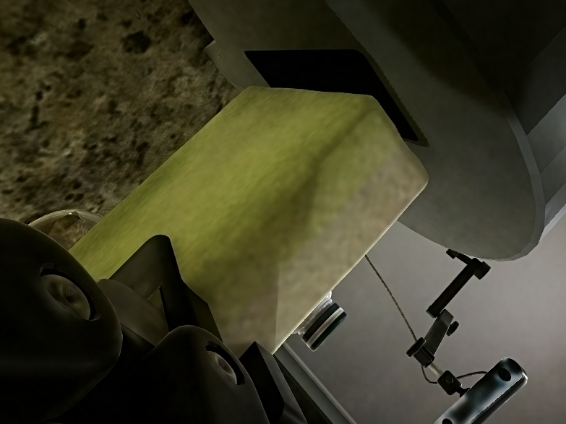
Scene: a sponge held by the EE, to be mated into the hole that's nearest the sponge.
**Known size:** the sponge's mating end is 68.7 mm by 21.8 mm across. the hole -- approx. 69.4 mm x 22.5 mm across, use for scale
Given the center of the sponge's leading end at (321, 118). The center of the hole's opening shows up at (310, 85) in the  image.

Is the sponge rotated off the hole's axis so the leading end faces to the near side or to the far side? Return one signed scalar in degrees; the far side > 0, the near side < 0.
2
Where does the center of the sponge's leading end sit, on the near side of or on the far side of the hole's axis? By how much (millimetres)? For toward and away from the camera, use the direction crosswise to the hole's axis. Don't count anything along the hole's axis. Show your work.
Leading end at (321, 118), hole at (310, 85)
Gap along the axis ≈ 4.2 mm
Pushed straight in, it lands at (333, 106)
Its miss has a component of 2.7 px to the near side
Scale that way ≈ 1.18 px/mm
Offset = 2.7 / 1.18 = 2.3 mm
So: Near side, 2.3 mm
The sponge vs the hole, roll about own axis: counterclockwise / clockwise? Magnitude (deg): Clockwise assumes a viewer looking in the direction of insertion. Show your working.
Across its leading end, its midline runs from (296, 84) to (345, 149)
Matched to the hole, that would run from (296, 84) to (344, 148)
So it's rolled about 1° counterclockwise
So: Counterclockwise, 1 degree
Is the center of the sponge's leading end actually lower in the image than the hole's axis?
Yes
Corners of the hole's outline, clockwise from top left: (242, 50), (360, 48), (420, 142), (284, 105)
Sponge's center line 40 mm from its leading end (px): (200, 236)
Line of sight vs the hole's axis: 73 degrees
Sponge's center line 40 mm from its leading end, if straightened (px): (199, 234)
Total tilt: 2 degrees
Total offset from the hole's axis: 8.0 mm
